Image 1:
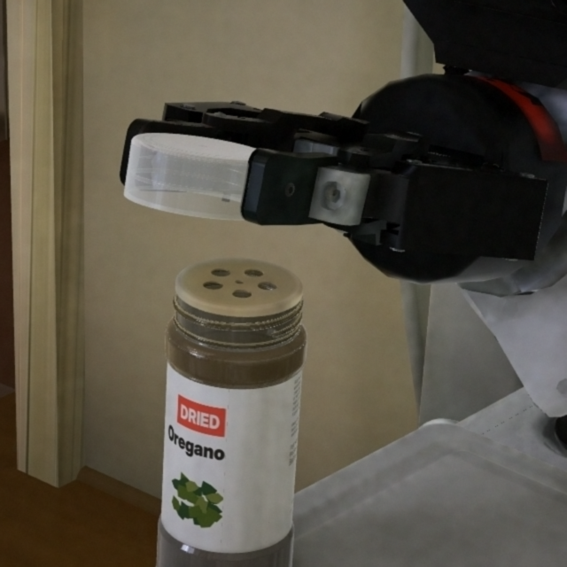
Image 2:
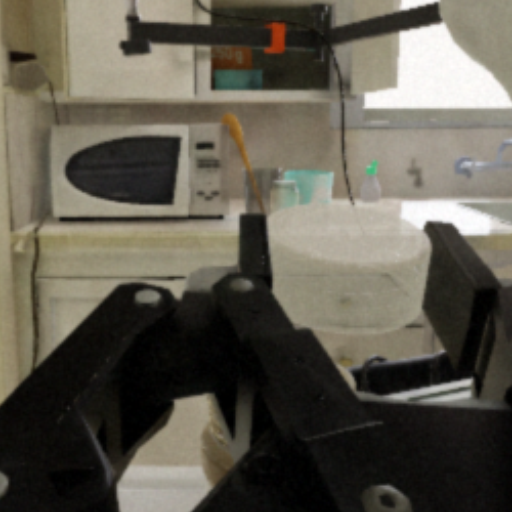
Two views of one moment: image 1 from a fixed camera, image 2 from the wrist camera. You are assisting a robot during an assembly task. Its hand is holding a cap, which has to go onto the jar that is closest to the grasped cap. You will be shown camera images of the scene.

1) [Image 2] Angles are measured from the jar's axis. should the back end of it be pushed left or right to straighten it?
left
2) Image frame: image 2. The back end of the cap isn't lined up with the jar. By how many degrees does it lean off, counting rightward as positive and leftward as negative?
+5°
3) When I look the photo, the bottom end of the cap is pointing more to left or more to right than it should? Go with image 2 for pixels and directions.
left
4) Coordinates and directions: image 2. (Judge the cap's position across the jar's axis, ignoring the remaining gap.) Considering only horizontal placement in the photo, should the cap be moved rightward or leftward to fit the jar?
It should be moved leftward.
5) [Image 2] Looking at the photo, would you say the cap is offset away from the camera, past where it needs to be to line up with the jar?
Yes
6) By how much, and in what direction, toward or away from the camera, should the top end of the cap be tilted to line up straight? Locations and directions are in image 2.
13° away from the camera
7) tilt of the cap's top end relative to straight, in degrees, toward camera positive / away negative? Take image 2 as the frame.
+13°
